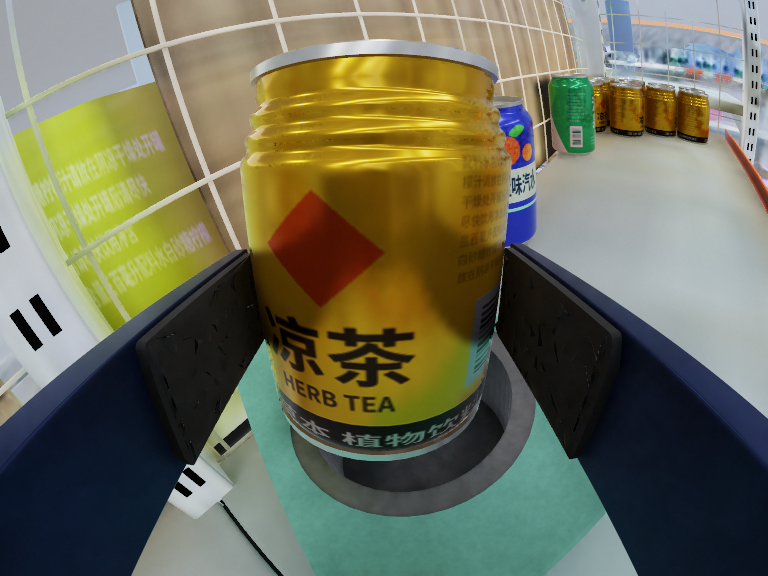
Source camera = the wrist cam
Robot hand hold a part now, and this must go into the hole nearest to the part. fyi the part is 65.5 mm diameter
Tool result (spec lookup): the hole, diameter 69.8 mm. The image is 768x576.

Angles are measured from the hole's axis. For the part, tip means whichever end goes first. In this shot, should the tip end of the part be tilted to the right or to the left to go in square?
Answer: It should be tilted to the right.
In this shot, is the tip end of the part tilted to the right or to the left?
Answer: It's tilted to the left.
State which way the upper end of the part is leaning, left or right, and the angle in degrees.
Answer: Right, 13 degrees
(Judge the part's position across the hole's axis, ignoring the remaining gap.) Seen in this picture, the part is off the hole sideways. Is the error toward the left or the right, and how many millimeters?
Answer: Toward the left, 7.4 mm
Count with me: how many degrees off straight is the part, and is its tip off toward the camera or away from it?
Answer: 8 degrees, toward the camera.
